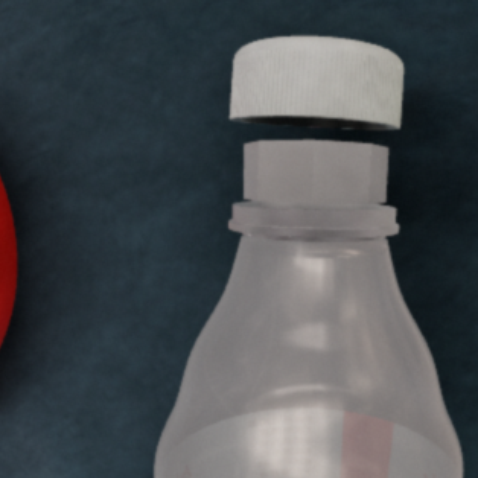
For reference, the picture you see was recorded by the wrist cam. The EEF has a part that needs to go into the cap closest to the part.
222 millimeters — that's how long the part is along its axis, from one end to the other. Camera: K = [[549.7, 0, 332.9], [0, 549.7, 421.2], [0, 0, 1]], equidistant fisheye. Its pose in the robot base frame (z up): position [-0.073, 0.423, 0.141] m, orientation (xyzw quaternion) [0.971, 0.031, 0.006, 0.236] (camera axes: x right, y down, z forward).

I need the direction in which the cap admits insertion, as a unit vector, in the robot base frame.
[0.00, 1.00, 0.00]

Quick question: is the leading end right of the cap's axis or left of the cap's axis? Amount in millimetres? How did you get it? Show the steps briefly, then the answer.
Leading end at [316, 143], cap at [314, 122]
Gap along the axis ≈ 4.2 mm
Pushed straight in, it lands at [317, 121]
Its miss has a component of 2.7 px right
Scale that way ≈ 5.43 px/mm
Offset = 2.7 / 5.43 = 0.5 mm
Final answer: Right, 0.5 mm

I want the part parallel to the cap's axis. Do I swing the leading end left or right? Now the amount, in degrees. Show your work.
Leading end at [316, 143]
50 mm back along its center line: [309, 392]
If it were straight, that would be at [303, 390]
The difference has a component of 5.9 px right
At about 4.8 px/mm, that's 5.9 / 4.8 = 1.2 mm
Its tail end leans asin(1.2 / 50) = 1° that way, so its leading end points left
Final answer: Right, 1°
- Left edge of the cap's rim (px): [240, 120]
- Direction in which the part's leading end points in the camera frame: [0.04, -0.90, -0.44]
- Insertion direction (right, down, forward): [0.06, -0.89, -0.46]
